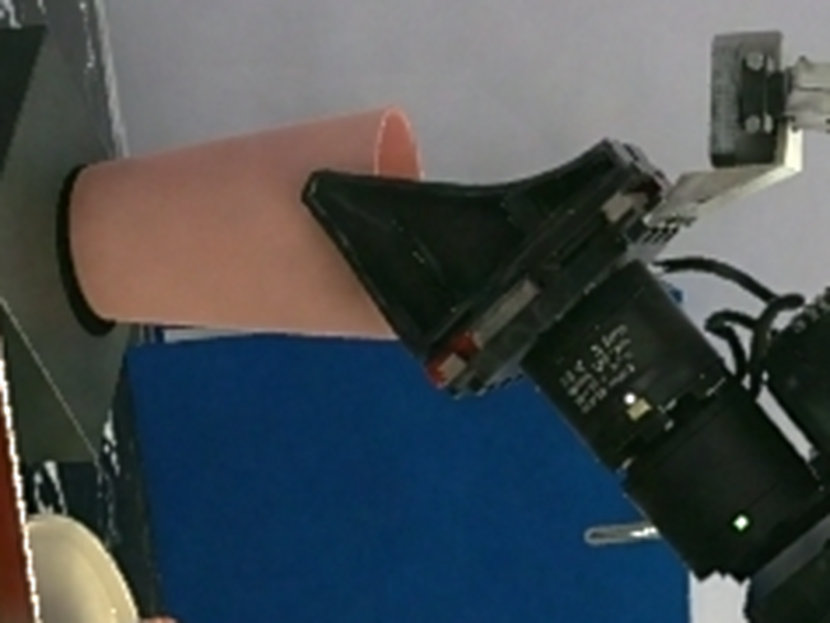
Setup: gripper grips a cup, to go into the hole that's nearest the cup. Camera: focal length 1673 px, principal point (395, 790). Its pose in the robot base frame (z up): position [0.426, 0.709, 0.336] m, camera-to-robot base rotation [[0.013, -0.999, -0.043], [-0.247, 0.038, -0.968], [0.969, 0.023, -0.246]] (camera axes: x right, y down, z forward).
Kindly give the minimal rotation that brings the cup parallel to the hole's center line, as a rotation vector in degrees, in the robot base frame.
[0, 0, 0]

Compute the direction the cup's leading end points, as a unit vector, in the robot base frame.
[0.00, 0.01, -1.00]

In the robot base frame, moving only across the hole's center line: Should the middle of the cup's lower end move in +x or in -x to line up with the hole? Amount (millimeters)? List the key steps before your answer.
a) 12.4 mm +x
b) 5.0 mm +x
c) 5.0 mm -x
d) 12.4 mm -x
Move down in the image ≈ 3.4 mm, along [-0.96, -0.29, 0.00]
Move away from the camera ≈ -6.1 mm, along [0.29, -0.96, 0.00]
x: 3.4 × -0.96 + -6.1 × 0.29 = -5.0 mm
=> c

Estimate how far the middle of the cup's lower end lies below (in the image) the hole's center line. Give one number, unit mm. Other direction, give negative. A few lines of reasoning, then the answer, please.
Leading end at (98, 243), hole at (92, 252)
Gap along the axis ≈ 0.7 mm
Pushed straight in, it lands at (97, 243)
Its miss has a component of 8.7 px up in the image
Scale that way ≈ 2.57 px/mm
Offset = 8.7 / 2.57 = 3.4 mm
=> -3.4

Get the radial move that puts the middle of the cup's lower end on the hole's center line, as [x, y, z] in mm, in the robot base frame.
[-5.0, 4.9, 0.0]

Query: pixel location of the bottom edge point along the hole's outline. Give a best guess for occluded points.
(101, 337)

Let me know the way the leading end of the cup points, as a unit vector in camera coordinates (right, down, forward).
[-0.97, -0.03, 0.24]

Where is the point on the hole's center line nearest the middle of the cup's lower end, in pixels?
(93, 252)

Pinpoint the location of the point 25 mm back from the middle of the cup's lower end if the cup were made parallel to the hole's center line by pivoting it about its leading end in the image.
(155, 239)
